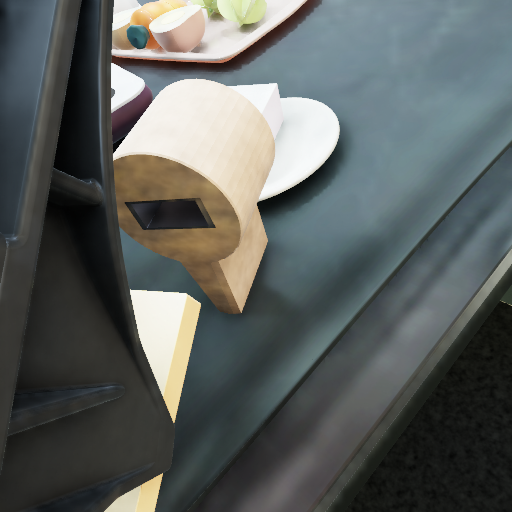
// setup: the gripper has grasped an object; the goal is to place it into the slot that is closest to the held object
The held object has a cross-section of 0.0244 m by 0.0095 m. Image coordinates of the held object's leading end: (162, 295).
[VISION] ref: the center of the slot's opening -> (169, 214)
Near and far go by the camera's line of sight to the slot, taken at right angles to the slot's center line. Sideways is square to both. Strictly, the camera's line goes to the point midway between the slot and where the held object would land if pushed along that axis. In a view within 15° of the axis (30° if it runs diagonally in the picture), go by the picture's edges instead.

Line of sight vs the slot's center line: 53°
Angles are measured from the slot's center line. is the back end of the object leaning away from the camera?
yes
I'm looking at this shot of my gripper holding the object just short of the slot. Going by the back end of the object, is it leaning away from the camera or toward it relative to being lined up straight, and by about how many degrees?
Away from the camera, 14°
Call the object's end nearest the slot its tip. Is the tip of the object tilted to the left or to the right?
The tip is tilted to the left.
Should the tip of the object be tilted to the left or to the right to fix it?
The tip should be tilted to the right.
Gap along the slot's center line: 27.6 mm
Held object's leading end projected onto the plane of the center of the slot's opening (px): (193, 234)
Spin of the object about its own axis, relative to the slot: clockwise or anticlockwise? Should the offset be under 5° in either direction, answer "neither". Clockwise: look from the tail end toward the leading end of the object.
neither
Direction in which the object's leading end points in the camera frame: [0.17, -0.92, 0.35]
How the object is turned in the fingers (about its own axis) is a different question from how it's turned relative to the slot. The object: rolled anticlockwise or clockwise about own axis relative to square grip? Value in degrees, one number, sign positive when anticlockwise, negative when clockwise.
-2
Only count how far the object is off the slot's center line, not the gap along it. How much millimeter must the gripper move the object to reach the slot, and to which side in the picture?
10.6 mm to the left
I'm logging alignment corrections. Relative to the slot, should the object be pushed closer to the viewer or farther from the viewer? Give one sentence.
It should be pushed closer to the viewer.
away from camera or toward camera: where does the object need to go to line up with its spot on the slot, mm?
toward camera, 3.9 mm
